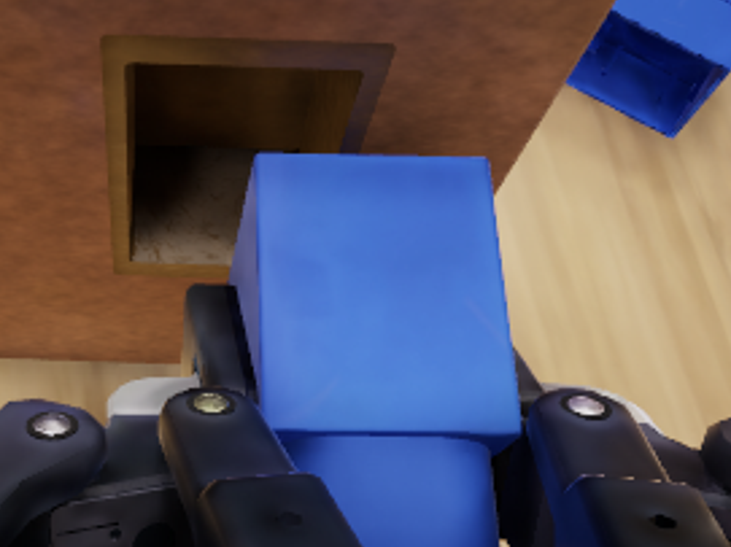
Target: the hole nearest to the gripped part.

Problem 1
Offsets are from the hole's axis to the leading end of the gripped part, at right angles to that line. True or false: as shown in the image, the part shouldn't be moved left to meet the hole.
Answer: False

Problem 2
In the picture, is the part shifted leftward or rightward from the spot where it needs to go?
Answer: It's shifted rightward.

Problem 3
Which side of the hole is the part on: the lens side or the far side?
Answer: the far side
